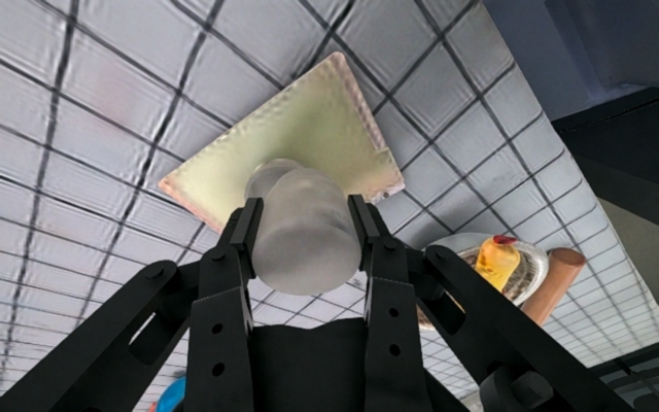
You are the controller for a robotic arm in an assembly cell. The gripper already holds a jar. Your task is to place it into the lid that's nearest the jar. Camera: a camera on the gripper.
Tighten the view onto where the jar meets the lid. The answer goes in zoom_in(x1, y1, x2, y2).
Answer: zoom_in(210, 120, 400, 310)
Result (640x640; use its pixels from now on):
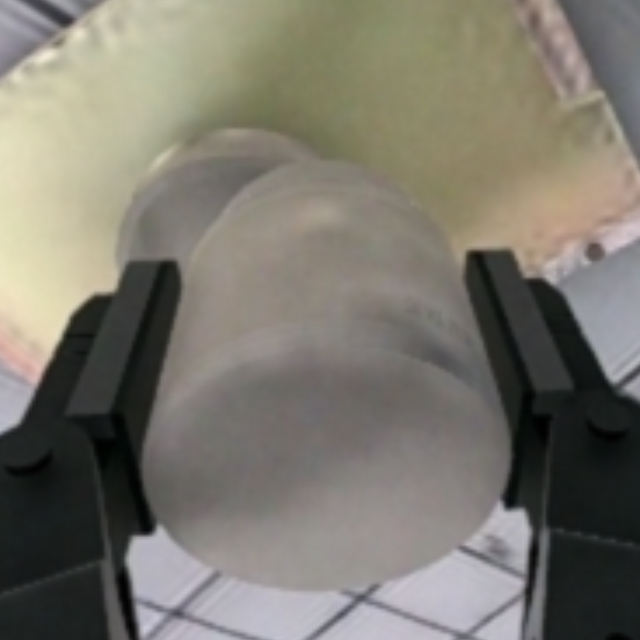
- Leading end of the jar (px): (325, 262)
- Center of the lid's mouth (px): (245, 269)
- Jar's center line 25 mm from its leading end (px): (327, 346)
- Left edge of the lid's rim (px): (127, 263)
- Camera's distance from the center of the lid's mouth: 14.2 cm
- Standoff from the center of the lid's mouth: 2.3 mm
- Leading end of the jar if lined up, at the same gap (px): (244, 276)
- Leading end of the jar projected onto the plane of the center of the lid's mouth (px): (324, 256)
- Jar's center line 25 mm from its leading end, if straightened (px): (328, 346)

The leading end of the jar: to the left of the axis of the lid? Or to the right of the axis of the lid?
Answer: Right

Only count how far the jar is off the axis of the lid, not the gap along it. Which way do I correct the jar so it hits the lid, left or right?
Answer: left

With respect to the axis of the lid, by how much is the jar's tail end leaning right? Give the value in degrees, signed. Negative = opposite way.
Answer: 0

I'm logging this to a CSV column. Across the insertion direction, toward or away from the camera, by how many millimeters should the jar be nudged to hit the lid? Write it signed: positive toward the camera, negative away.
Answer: -3.9

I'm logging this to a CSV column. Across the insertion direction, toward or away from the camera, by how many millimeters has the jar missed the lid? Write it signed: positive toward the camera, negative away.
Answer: 3.9
